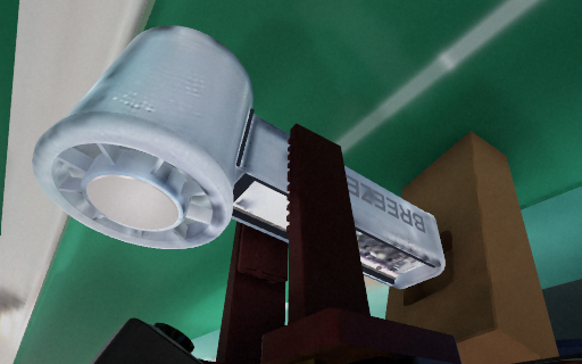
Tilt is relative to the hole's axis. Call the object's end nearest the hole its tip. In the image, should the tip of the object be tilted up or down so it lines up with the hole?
down
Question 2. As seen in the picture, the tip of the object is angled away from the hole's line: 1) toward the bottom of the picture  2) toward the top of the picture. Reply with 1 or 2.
2
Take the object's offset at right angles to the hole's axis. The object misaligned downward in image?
No
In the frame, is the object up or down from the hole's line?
It's up from the line in the frame.
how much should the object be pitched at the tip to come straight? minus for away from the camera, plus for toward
+18°
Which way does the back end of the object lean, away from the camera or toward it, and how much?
Toward the camera, 18 degrees.
